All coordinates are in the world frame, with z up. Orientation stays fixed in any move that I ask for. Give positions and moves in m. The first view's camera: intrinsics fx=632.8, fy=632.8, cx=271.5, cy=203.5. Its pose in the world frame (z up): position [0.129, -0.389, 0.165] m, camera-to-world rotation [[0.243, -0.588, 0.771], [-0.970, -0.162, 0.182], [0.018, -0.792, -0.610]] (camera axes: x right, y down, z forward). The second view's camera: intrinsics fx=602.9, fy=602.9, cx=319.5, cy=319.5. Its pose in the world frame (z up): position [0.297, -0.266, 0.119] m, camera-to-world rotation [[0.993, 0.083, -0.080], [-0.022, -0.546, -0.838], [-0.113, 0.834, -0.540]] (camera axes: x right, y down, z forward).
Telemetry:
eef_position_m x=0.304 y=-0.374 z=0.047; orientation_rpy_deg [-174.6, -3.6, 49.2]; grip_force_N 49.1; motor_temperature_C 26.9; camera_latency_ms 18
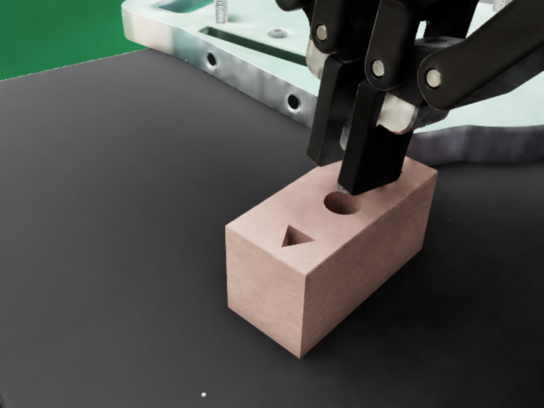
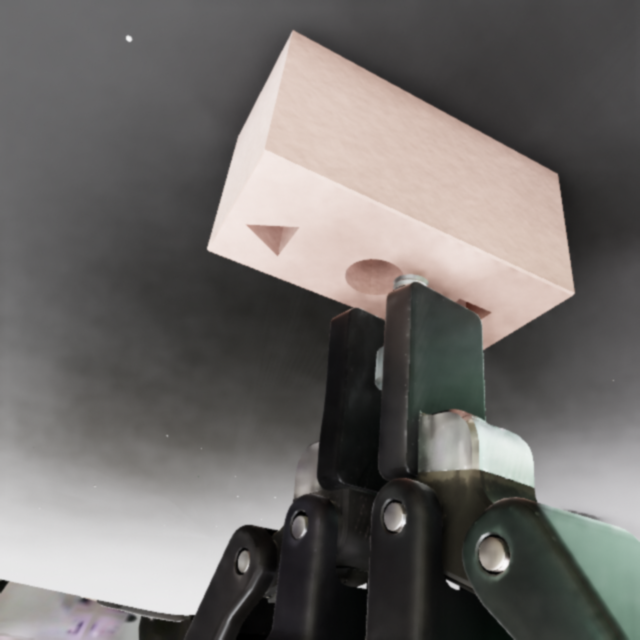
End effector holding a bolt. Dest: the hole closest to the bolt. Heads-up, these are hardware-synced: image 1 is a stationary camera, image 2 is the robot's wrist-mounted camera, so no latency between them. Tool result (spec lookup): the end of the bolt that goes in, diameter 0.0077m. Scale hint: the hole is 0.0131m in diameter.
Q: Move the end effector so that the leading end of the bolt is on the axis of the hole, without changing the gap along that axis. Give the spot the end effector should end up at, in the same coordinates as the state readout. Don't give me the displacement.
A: x=0.296 y=-0.374 z=0.047

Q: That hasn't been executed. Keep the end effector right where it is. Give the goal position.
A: x=0.304 y=-0.374 z=0.047

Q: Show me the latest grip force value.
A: 49.1 N
